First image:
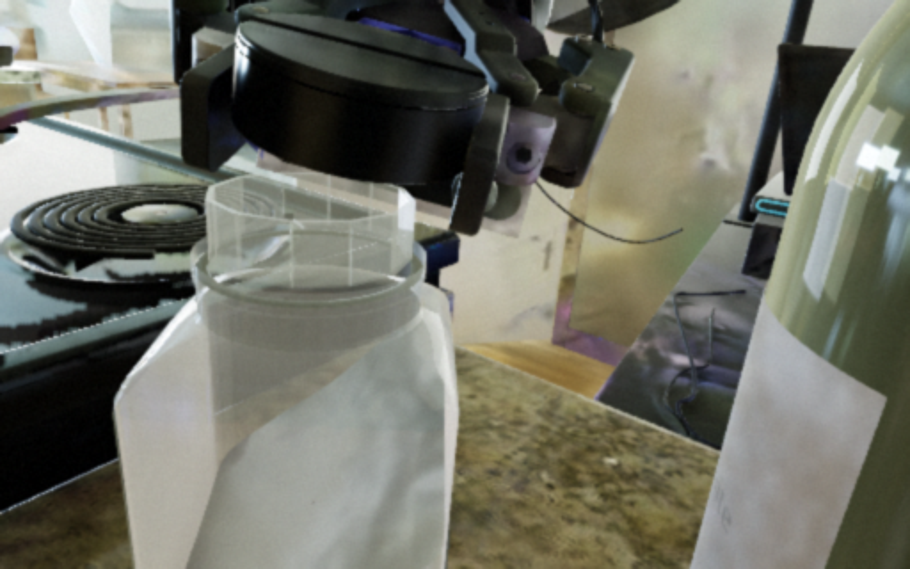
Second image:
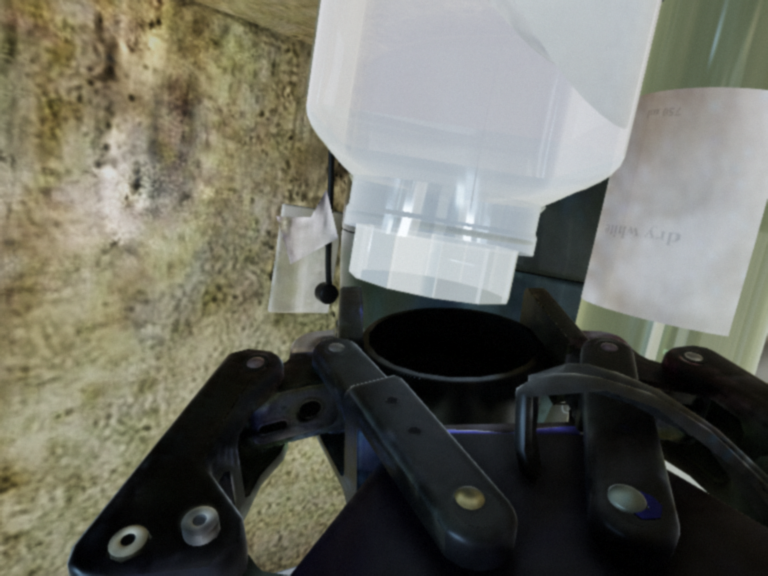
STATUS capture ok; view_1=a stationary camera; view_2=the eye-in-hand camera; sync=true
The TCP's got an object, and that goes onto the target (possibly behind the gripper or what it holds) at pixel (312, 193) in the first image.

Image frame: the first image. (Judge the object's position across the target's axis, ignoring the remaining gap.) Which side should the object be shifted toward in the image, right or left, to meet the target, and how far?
Left, 9.7 mm
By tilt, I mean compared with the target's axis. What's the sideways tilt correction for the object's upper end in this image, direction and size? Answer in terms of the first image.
Left, 7°
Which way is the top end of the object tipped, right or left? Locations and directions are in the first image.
It's tipped right.
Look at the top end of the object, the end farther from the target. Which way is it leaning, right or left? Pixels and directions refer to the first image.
Right
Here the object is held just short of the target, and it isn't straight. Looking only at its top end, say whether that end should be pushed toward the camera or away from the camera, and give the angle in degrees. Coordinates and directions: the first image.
Away from the camera, 11°
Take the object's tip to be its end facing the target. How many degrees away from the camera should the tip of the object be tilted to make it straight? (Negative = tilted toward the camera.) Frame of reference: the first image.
-11°
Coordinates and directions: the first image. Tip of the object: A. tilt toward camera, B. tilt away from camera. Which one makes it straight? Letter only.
A
